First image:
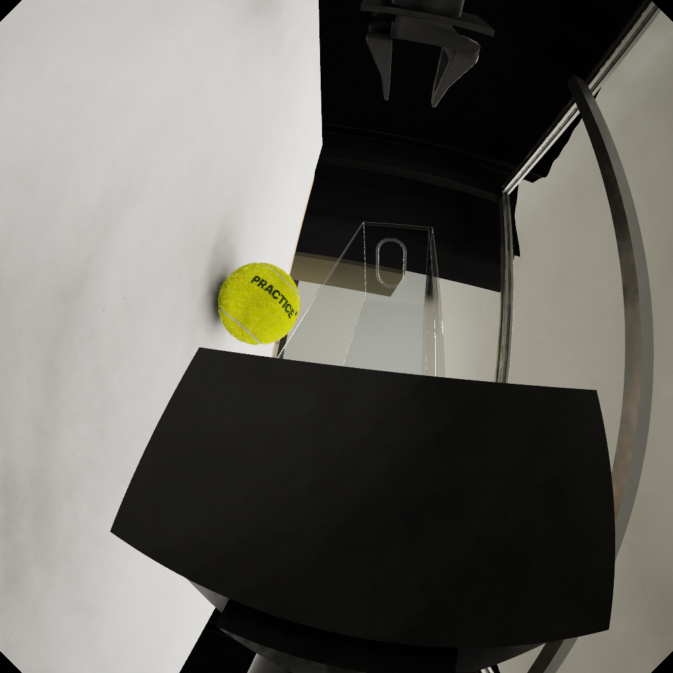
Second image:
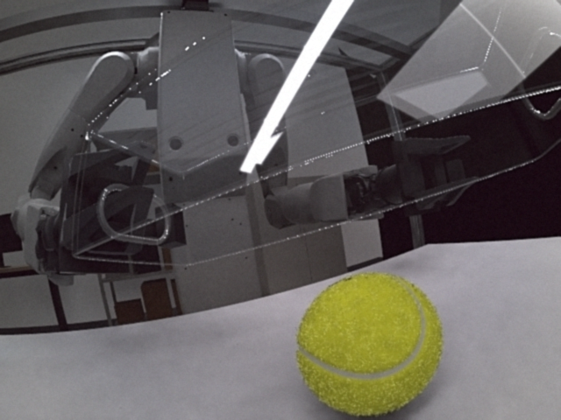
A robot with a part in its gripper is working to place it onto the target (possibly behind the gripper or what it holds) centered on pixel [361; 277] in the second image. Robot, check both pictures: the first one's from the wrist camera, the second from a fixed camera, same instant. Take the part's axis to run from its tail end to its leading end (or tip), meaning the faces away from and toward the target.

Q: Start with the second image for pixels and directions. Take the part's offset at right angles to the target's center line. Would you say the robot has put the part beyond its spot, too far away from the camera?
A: No
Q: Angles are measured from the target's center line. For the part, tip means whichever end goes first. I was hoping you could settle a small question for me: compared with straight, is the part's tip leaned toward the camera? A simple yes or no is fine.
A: Yes
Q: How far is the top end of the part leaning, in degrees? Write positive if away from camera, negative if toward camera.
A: +12°
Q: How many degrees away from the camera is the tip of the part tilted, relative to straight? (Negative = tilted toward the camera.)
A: -12°
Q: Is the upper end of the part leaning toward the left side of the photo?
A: Yes
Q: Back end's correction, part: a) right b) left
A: a
